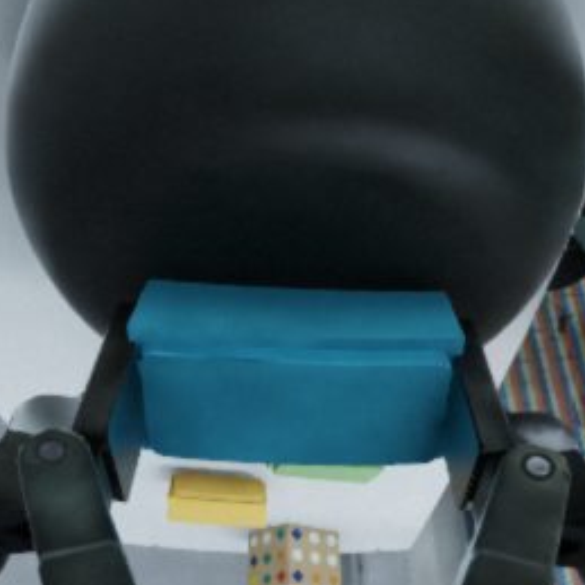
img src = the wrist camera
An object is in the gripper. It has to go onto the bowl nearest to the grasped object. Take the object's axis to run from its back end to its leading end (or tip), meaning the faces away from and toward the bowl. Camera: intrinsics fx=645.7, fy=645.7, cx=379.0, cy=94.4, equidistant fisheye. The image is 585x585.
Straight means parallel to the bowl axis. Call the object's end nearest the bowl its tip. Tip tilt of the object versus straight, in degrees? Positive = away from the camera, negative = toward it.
+26°
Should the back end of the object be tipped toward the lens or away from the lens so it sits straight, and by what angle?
Away from the lens, 26°
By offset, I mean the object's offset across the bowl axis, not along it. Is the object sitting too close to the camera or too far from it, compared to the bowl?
Too far
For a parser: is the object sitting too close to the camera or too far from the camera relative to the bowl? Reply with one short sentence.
It is too far from the camera.
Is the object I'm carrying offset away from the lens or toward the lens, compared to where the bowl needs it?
It's offset away from the lens.
